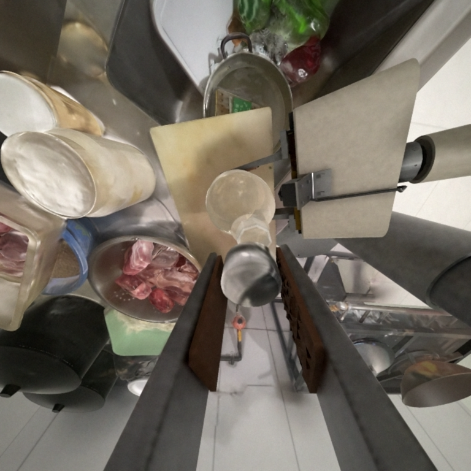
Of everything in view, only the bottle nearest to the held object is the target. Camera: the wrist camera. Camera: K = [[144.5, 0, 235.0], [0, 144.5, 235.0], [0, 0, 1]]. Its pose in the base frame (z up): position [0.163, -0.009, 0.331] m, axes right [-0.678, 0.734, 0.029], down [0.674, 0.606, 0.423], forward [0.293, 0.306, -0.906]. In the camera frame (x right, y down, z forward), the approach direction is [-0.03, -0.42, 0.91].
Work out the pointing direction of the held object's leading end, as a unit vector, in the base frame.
[-0.11, 0.01, -0.99]

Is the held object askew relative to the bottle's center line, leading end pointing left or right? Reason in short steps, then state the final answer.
Leading end at (249, 262)
20 mm back along its center line: (251, 290)
If it were straight, that would be at (254, 287)
The difference has a component of 4.2 px left
At about 2.1 px/mm, that's 4.2 / 2.1 = 2.0 mm
Its rear end leans asin(2.0 / 20) = 6° that way, so its leading end points right
Answer: right

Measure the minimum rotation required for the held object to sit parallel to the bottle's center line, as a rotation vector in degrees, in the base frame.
[0, -6, 0]

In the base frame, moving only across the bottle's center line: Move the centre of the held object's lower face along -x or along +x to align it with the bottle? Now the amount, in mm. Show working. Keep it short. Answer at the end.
Move right ≈ 6.4 mm, along [-0.85, 0.53, 0.00]
Move farther from the camera ≈ -3.5 mm, along [0.53, 0.85, 0.00]
x: 6.4 × -0.85 + -3.5 × 0.53 = -7.3 mm
Answer: -x, 7.3 mm

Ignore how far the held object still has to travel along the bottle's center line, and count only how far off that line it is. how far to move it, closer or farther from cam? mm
closer, 3.5 mm

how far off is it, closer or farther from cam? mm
farther, 3.5 mm
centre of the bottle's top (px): (254, 241)
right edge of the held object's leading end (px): (275, 258)
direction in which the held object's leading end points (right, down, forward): [0.05, -0.49, 0.87]
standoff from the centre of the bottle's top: 17.7 mm
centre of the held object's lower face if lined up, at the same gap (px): (259, 255)
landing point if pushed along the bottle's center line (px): (246, 247)
